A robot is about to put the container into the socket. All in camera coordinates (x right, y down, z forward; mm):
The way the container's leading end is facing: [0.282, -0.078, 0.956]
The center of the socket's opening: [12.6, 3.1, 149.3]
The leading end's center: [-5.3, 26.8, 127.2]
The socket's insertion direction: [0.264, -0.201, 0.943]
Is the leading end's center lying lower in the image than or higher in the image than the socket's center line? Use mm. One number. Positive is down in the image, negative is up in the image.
+18.5
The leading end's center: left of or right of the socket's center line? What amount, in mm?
Left, 10.3 mm
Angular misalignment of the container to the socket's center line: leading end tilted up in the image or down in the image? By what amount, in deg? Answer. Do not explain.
Down, 7.1°
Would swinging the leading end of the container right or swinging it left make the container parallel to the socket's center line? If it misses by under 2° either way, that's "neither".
neither
